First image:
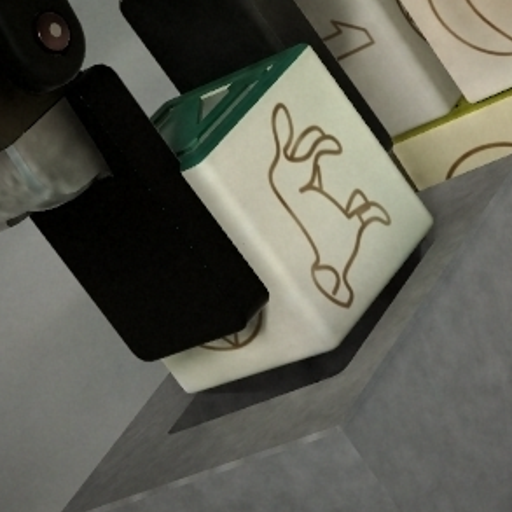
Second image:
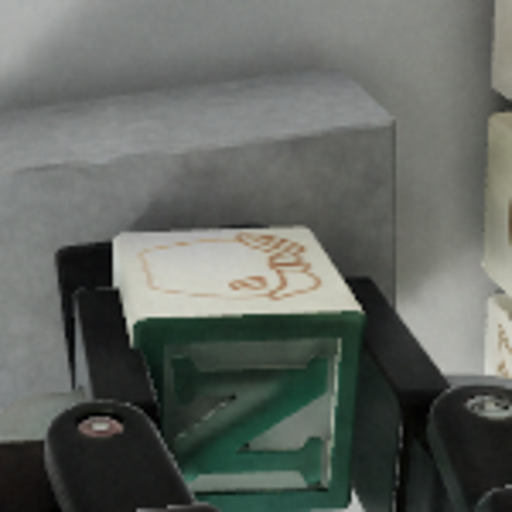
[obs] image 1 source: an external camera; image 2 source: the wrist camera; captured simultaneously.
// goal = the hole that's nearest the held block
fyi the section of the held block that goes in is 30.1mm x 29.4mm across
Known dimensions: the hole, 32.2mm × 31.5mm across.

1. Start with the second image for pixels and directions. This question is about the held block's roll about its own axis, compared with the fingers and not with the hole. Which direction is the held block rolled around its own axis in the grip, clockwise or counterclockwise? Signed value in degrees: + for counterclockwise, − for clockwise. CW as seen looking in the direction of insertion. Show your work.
Across its leading end, its midline runs from (112,322) to (305,314)
Square in the fingers, that would run from (112,322) to (305,314)
So it's rolled about 0°
=> 0
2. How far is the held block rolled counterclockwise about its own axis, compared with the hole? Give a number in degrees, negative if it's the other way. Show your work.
Across its leading end, its midline runs from (112,322) to (305,314)
Matched to the hole, that would run from (113,330) to (305,306)
So it's rolled about 5° clockwise
=> -5
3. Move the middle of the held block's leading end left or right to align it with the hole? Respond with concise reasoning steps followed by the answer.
Leading end at (209,318), hole at (168,330)
Gap along the axis ≈ 0.3 mm
Pushed straight in, it lands at (208,317)
Its miss has a component of 42.6 px right
Scale that way ≈ 6.59 px/mm
Offset = 42.6 / 6.59 = 6.5 mm
=> left
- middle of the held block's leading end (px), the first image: (312,309)
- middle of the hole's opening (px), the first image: (302,335)
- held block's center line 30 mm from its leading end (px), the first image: (186,132)
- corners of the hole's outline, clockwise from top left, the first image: (265,302), (438,235), (343,373), (164,437)
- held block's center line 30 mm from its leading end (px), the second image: (246,420)
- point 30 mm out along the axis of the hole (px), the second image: (199,434)
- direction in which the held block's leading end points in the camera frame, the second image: [-0.03, -0.40, 0.92]
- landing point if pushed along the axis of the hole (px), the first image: (314,311)
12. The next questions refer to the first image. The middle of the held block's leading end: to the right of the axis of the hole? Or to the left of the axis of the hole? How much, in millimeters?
right, 3.2 mm
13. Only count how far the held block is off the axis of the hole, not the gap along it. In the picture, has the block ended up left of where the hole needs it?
No
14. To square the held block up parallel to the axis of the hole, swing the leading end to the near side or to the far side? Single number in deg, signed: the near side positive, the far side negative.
0
